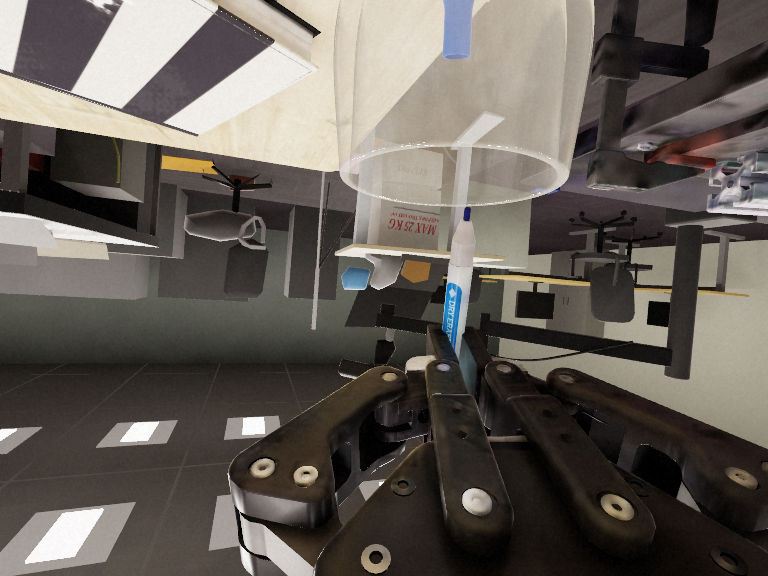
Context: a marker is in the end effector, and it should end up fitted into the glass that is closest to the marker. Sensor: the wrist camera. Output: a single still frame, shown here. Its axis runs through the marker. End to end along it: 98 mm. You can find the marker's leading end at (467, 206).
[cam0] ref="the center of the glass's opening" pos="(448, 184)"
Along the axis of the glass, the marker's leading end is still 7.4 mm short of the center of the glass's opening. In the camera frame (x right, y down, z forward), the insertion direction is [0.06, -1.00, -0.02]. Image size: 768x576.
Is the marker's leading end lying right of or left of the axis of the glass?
Right

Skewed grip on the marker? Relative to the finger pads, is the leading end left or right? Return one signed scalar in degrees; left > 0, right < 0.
-0.4

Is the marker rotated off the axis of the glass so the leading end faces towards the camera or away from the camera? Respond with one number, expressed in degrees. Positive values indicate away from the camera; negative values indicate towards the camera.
-26.0

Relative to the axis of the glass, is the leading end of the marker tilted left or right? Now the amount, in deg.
Right, 2.5°

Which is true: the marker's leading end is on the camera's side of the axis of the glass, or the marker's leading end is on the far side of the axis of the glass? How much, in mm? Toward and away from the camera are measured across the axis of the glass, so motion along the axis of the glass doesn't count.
Far side, 3.2 mm

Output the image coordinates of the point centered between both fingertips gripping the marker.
(449, 344)

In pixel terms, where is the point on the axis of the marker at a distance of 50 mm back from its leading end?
(454, 322)

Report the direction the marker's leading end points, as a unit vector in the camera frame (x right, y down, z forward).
[0.01, -0.89, -0.45]

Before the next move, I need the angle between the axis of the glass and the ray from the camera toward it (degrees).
74.9°

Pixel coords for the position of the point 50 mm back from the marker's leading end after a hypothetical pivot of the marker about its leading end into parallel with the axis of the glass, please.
(459, 342)

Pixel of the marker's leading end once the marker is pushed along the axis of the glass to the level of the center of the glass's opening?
(469, 186)

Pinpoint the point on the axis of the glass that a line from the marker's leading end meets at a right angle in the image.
(447, 204)
